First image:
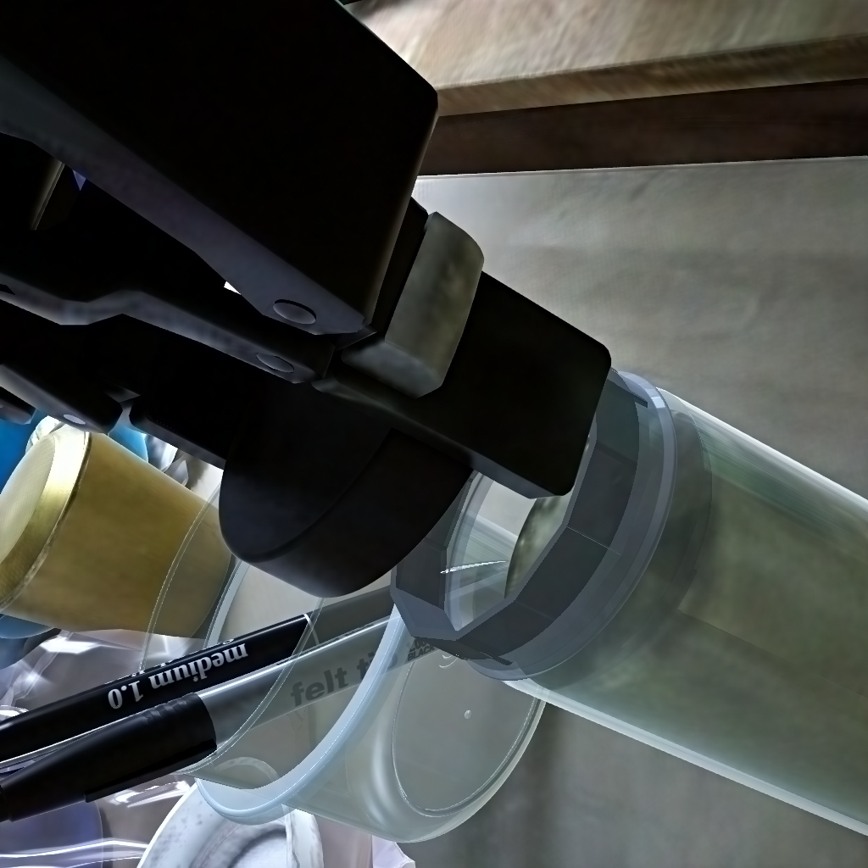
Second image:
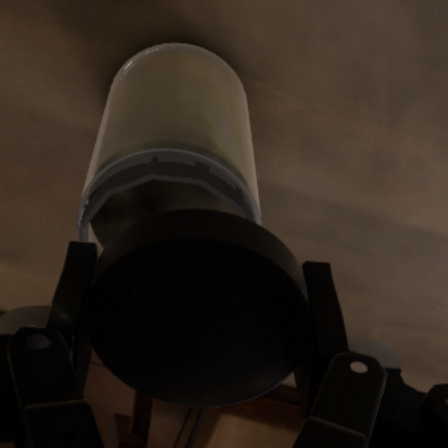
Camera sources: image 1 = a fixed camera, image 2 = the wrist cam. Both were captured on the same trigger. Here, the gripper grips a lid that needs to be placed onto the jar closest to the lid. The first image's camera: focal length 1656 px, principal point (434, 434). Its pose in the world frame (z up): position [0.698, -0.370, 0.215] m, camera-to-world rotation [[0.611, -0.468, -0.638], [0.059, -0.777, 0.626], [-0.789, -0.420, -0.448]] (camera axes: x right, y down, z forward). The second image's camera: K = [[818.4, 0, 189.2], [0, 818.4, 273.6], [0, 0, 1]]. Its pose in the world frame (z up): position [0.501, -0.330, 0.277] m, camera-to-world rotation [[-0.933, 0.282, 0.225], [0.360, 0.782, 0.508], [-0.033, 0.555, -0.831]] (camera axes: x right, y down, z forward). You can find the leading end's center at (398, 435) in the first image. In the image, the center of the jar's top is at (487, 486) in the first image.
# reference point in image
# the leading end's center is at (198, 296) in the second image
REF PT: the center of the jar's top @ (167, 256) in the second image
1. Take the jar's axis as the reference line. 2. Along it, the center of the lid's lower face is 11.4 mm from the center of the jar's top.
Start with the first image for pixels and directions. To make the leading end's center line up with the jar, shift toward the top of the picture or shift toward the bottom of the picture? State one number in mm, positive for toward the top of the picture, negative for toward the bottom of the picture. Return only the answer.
-0.6

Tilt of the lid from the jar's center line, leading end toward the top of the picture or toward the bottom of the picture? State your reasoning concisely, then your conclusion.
Leading end at (398, 435)
10 mm back along its center line: (341, 401)
If it were straight, that would be at (340, 404)
The difference has a component of 3.0 px toward the top of the picture
At about 7.22 px/mm, that's 3.0 / 7.22 = 0.4 mm
Its rear end leans asin(0.4 / 10) = 2° that way, so its leading end points toward the bottom of the picture
So: down

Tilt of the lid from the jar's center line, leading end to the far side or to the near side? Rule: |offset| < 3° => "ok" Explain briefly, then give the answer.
If it were straight, the lid would be seen about 64° from end-on
It's seen about 66° from end-on
Its rear end leans 66 - 64 = 2° to the far side, so its leading end points to the near side
So: ok

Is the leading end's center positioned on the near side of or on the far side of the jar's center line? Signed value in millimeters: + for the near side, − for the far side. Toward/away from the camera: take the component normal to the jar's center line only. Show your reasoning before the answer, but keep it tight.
The first image: leading end at (398, 435), jar at (487, 486)
The second image: leading end at (198, 296), jar at (167, 256)
Let g be the gap along the axis, d the offset away from the first image's camera, and s the offset downward in the first image
s ≈ -0.6 mm
In the first image it looks 14.5 mm out along the axis: 0.87 g + 0.49 d = 14.5
In the second image it looks 8.7 mm across the axis (right is positive): 0.96 d + 0.29 s = 8.7
Solving: g = 11.5 mm, d = 9.2 mm
So: -9.2
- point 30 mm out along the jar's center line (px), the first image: (310, 393)
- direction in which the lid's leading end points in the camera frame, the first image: [0.78, 0.46, 0.43]
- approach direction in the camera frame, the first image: [0.79, 0.42, 0.45]
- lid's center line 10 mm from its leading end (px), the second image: (197, 323)
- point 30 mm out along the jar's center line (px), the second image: (159, 329)
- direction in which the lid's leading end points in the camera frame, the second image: [0.03, -0.59, 0.80]
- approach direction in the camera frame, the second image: [0.03, -0.56, 0.83]
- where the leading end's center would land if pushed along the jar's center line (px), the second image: (199, 270)
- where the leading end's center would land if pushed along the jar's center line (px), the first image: (461, 468)
